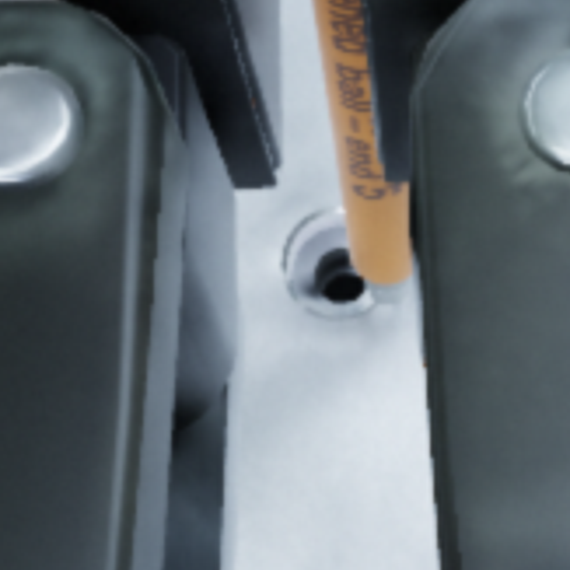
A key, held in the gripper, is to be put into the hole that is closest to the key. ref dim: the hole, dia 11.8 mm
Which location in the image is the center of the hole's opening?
(338, 262)
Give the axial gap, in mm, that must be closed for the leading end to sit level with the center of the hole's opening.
Unclear from nearly end-on: about 0 to 6 mm. A side view would settle it.
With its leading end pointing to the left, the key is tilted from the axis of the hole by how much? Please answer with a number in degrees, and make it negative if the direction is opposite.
-1
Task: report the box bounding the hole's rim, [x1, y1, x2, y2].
[286, 211, 390, 315]
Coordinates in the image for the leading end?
(390, 288)
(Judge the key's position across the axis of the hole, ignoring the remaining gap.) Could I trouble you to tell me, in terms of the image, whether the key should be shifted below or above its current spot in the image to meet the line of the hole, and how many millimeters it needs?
Above, 3.6 mm
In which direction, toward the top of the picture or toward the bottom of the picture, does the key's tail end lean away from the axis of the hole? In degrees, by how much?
Up, 8°
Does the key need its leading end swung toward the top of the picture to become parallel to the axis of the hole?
Yes
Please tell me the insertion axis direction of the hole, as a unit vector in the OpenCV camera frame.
[0.03, 0.34, 0.94]
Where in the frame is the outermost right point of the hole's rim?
(391, 262)
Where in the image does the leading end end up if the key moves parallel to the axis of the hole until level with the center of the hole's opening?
(390, 294)
